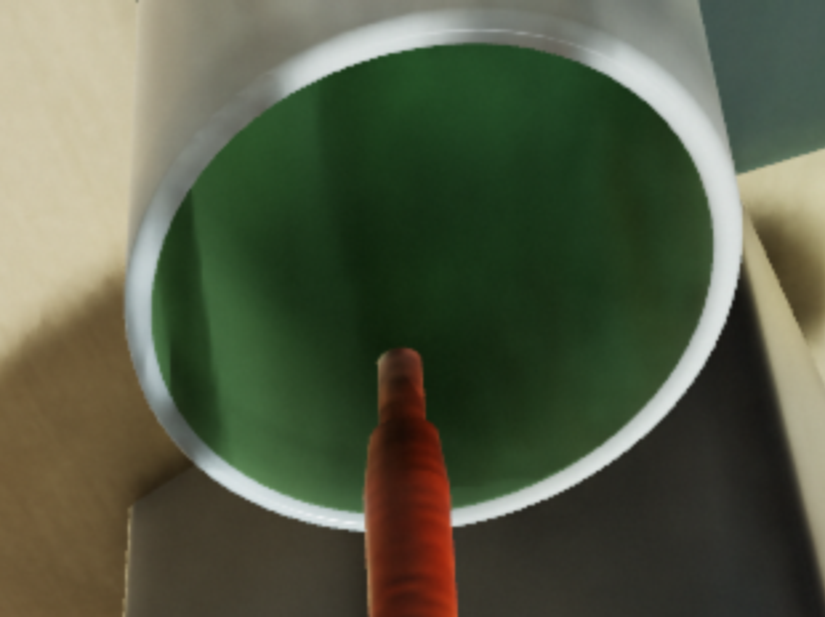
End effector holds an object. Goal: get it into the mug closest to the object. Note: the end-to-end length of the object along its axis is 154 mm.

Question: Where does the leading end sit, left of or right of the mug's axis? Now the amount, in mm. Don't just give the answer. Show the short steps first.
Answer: Leading end at (399, 361), mug at (425, 329)
Gap along the axis ≈ 1.2 mm
Pushed straight in, it lands at (398, 355)
Its miss has a component of 28.8 px left
Scale that way ≈ 7.13 px/mm
Offset = 28.8 / 7.13 = 4.0 mm
Final answer: 4.0 mm left
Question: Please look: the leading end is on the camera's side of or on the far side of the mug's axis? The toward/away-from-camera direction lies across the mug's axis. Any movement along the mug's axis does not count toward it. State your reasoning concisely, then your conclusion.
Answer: Leading end at (399, 361), mug at (425, 329)
Gap along the axis ≈ 1.2 mm
Pushed straight in, it lands at (398, 355)
Its miss has a component of 21.4 px away from the camera
Scale that way ≈ 5.64 px/mm
Offset = 21.4 / 5.64 = 3.8 mm
Final answer: far side
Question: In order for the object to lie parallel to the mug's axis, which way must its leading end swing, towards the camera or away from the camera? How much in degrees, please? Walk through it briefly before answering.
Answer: Leading end at (399, 361)
30 mm back along its center line: (408, 549)
If it were straight, that would be at (410, 530)
The difference has a component of 20.6 px away from the camera
At about 4.88 px/mm, that's 20.6 / 4.88 = 4.2 mm
Its rear end leans asin(4.2 / 30) = 8° that way, so its leading end points towards the camera
Final answer: 8° away
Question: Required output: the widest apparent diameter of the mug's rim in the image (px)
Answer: 582
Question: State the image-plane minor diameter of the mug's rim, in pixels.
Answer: 462
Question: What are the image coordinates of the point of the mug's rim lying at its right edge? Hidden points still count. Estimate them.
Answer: (717, 285)
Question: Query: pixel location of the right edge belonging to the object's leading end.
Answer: (421, 358)
